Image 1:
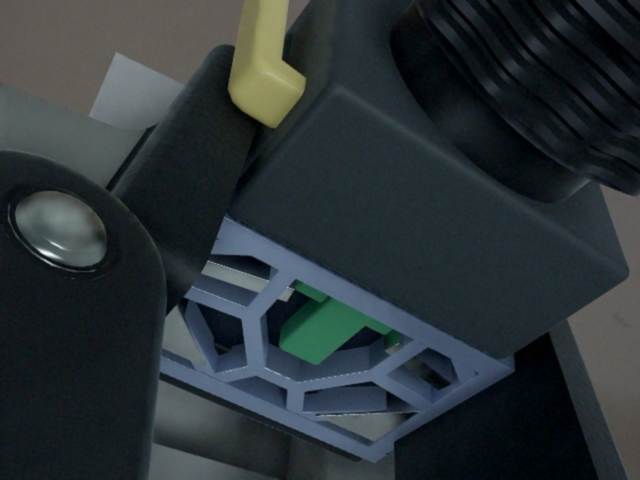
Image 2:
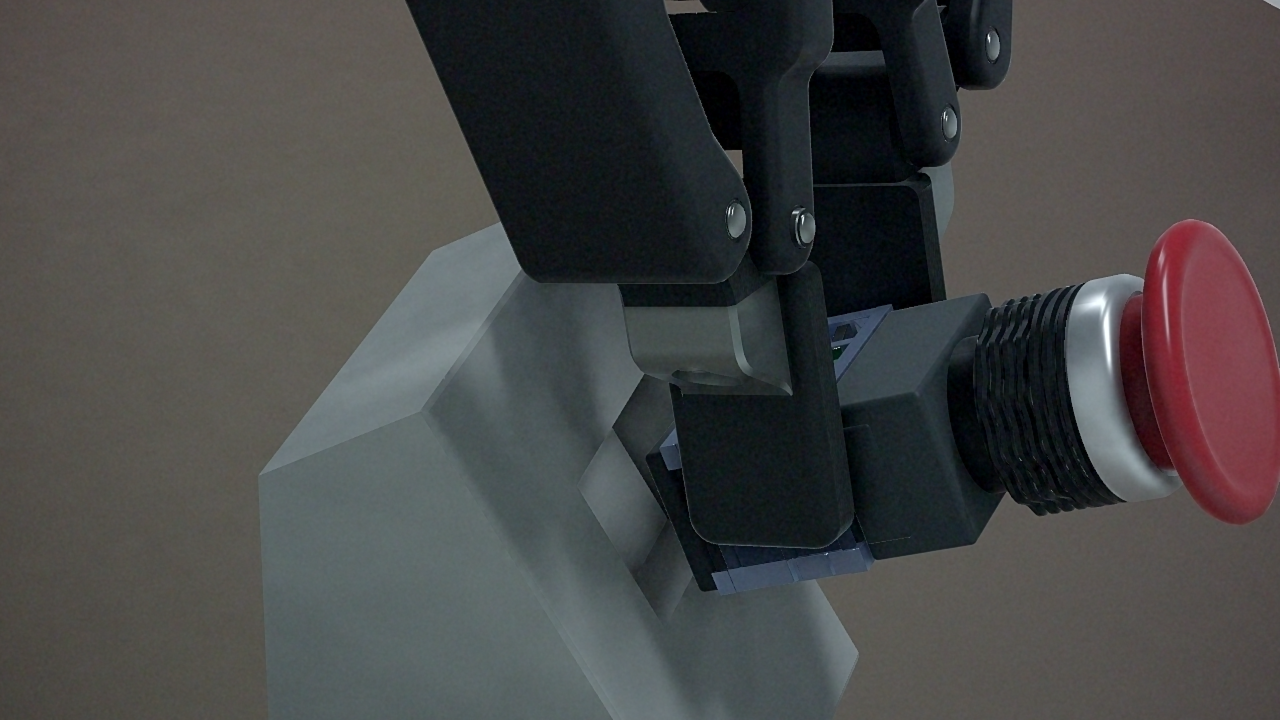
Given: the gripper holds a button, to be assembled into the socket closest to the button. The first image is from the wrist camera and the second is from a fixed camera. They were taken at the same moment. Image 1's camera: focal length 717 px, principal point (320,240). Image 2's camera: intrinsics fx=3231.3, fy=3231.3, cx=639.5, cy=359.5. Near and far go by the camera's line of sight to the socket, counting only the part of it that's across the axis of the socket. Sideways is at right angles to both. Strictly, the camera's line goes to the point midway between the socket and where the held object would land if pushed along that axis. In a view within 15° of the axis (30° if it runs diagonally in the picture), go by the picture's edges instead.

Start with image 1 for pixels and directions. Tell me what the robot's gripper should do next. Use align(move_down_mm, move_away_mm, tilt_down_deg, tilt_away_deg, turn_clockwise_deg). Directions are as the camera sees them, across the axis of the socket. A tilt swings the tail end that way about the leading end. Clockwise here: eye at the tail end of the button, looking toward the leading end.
align(0.0, 0.4, 0, -9, -3)
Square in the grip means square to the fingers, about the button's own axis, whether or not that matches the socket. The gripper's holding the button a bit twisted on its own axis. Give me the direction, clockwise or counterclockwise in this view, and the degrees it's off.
Counterclockwise, 8°
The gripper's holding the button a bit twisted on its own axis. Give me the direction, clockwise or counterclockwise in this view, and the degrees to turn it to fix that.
Clockwise, 8°
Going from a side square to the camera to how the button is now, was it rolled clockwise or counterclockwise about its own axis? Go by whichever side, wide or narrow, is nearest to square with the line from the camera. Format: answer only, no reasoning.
Counterclockwise
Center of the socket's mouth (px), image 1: (214,365)
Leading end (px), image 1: (244,336)
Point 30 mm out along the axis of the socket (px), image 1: (330,253)
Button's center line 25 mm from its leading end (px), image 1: (371,214)
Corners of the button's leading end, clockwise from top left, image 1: (135,210), (361,325), (358,467), (82,351)
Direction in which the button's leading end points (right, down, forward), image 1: [-0.57, 0.57, 0.59]
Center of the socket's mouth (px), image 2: (659,490)
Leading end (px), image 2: (716,465)
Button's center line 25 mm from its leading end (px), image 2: (875,436)
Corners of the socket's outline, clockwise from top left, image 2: (653,358), (735,494), (664,628), (576,485)
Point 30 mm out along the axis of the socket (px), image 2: (839,423)
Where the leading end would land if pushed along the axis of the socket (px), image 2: (658,487)
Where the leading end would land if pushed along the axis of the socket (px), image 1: (212,367)
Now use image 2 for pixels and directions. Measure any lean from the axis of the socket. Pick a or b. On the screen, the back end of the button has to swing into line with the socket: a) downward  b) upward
b
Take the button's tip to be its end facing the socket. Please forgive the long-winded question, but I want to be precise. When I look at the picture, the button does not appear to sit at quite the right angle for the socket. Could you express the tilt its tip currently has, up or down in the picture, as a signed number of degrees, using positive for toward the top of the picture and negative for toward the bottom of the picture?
+8°
